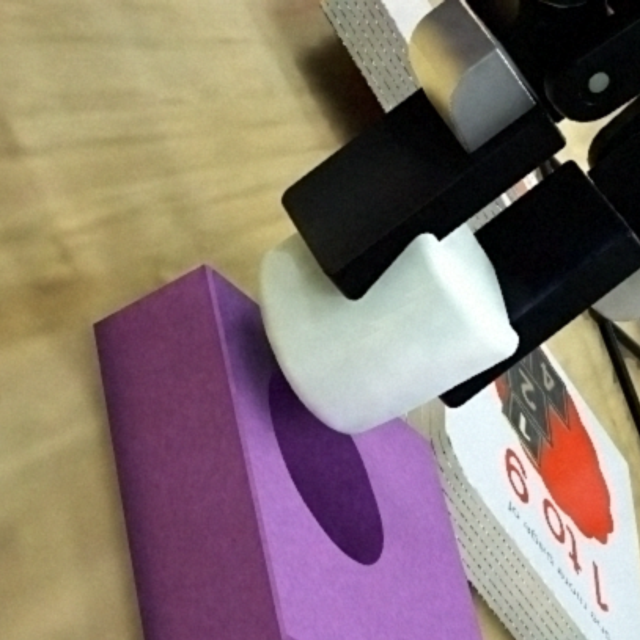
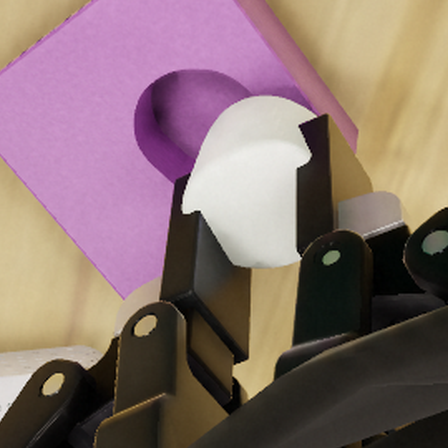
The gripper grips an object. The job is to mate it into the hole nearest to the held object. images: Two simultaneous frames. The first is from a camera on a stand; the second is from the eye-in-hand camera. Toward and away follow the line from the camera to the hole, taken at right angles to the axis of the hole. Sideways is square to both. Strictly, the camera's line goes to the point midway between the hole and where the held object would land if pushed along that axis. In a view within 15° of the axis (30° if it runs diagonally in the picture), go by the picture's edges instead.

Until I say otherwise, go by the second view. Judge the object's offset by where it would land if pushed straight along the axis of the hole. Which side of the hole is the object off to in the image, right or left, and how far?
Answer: Right, 16.6 mm

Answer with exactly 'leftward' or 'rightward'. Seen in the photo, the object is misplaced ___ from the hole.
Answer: rightward

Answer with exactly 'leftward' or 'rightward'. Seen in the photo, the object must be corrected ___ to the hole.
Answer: leftward
